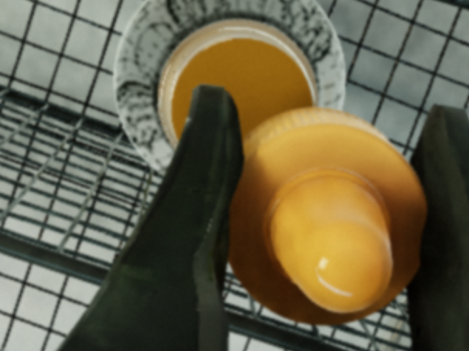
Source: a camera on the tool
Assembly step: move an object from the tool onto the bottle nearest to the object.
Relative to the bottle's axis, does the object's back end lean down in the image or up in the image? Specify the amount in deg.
0°

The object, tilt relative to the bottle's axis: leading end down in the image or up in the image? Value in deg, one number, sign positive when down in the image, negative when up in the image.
0

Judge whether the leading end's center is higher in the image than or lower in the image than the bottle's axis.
lower

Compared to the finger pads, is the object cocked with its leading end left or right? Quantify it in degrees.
right, 1°

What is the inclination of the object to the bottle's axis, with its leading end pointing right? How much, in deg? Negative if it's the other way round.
1

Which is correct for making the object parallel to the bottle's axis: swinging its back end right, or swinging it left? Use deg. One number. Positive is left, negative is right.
-1

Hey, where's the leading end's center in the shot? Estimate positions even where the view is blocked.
(313, 202)

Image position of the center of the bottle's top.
(242, 110)

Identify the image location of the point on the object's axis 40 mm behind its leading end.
(342, 262)

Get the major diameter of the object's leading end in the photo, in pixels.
193 px

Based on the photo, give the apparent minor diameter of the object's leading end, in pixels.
187 px

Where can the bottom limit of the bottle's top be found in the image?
(241, 180)

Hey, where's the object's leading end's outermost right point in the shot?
(410, 203)

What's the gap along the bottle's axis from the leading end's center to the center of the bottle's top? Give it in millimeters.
Unclear from nearly end-on: probably 4 to 24 mm. A look from the side would settle it.

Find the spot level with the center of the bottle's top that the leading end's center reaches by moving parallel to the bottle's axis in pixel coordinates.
(301, 181)
